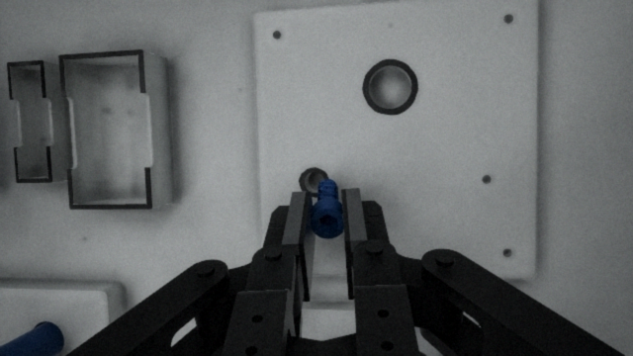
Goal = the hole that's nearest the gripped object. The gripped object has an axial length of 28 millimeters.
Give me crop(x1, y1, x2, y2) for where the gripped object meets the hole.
crop(280, 150, 380, 250)
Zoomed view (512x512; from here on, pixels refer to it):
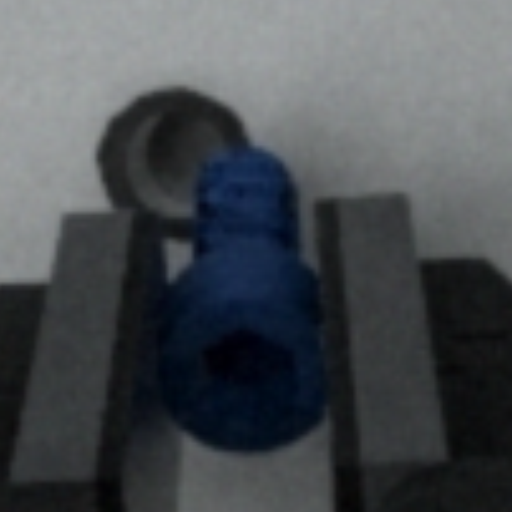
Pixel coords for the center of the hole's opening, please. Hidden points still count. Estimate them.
(176, 165)
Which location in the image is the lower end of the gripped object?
(245, 192)
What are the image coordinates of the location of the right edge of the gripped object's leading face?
(297, 190)
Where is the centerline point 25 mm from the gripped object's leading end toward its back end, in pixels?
(244, 351)
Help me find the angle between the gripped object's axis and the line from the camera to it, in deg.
26.5 degrees
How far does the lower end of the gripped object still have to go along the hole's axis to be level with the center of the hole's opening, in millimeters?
Hard to tell when looking along the axis: about 1 to 21 mm. A side view would help.
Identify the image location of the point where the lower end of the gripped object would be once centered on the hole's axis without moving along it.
(169, 169)
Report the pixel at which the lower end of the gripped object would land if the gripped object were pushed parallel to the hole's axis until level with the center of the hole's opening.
(251, 188)
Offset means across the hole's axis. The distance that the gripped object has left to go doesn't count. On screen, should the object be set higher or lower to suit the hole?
higher
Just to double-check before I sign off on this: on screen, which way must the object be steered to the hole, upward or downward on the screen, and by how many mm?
Upward, 1.8 mm
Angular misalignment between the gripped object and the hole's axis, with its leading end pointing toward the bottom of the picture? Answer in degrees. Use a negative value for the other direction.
-20.3
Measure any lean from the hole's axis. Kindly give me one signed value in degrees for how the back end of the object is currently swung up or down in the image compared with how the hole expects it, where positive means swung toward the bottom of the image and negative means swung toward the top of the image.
+20.3°
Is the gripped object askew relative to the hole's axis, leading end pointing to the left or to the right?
Left
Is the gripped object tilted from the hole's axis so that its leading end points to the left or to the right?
Left
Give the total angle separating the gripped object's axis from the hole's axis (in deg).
21.8 degrees
